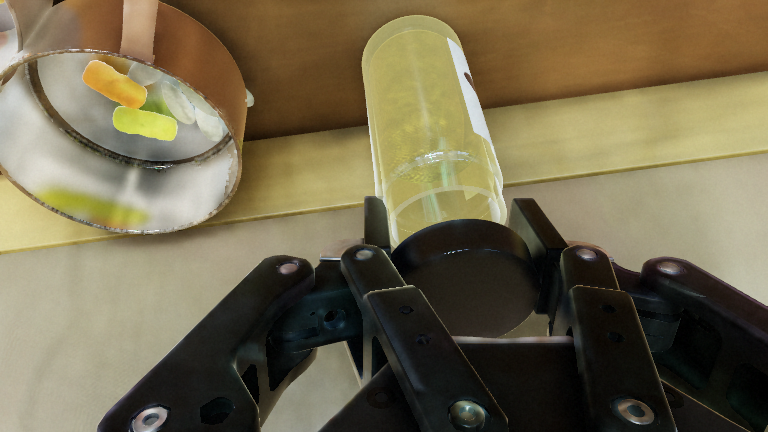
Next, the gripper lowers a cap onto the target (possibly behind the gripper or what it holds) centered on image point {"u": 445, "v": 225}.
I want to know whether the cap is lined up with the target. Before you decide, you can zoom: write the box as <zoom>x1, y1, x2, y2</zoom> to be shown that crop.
<zoom>340, 120, 580, 360</zoom>
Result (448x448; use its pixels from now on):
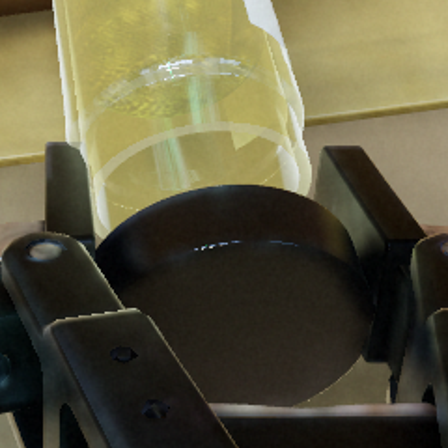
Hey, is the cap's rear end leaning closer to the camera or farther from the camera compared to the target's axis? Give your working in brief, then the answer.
Leading end at (217, 284)
10 mm back along its center line: (228, 333)
If it were straight, that would be at (229, 340)
The difference has a component of 5.7 px closer to the camera
At about 2.9 px/mm, that's 5.7 / 2.9 = 2.0 mm
Its rear end leans asin(2.0 / 10) = 12° that way, so its leading end points farther from the camera
Answer: Closer
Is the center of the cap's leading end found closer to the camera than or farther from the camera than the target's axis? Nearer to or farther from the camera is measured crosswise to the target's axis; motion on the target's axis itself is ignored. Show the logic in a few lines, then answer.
Leading end at (217, 284), target at (197, 196)
Gap along the axis ≈ 15.6 mm
Pushed straight on, it lands at (201, 205)
Its miss has a component of 9.6 px farther from the camera
Scale that way ≈ 3.32 px/mm
Offset = 9.6 / 3.32 = 2.9 mm
Answer: Farther
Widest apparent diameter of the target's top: 231 px
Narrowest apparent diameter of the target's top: 131 px
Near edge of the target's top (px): (182, 125)
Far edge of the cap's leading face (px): (234, 364)
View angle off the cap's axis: 50°
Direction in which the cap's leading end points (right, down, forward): [-0.06, -0.67, 0.74]
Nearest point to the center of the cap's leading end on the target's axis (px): (214, 275)
